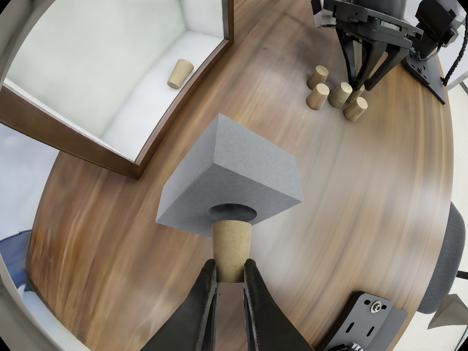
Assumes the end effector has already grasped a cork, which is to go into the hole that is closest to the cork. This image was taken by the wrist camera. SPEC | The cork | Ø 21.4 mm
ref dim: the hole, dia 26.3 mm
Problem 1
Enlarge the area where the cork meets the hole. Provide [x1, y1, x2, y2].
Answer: [150, 170, 290, 310]
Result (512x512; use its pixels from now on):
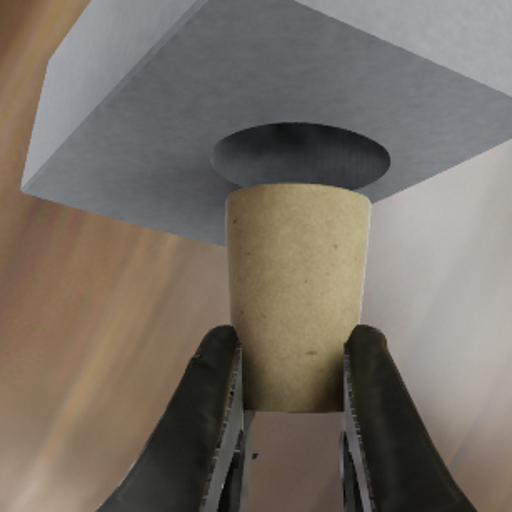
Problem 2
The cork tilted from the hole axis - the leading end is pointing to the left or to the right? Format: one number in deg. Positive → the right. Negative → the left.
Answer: -0.1
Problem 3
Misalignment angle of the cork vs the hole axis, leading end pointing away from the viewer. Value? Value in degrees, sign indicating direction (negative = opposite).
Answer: -6.1
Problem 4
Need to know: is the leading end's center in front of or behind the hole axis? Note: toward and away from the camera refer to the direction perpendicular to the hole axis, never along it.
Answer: Behind
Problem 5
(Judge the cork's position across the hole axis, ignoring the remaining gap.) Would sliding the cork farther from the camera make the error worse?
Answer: Yes
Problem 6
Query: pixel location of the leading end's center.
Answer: [297, 202]
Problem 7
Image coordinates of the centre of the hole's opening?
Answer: [300, 163]
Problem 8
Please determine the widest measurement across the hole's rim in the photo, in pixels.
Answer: 179 px
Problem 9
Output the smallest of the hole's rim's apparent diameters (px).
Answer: 74 px
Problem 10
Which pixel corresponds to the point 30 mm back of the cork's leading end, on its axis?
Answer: [293, 407]
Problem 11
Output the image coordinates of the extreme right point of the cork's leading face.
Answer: [371, 203]
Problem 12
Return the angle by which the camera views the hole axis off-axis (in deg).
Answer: 66.0°
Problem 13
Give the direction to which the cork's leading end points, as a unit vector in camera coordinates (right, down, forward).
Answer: [0.02, -0.87, 0.49]
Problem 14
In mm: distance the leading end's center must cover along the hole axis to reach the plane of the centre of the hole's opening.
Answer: 5 mm
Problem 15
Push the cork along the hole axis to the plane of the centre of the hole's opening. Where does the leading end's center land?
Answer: [298, 172]
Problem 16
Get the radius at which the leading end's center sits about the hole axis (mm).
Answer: 3 mm
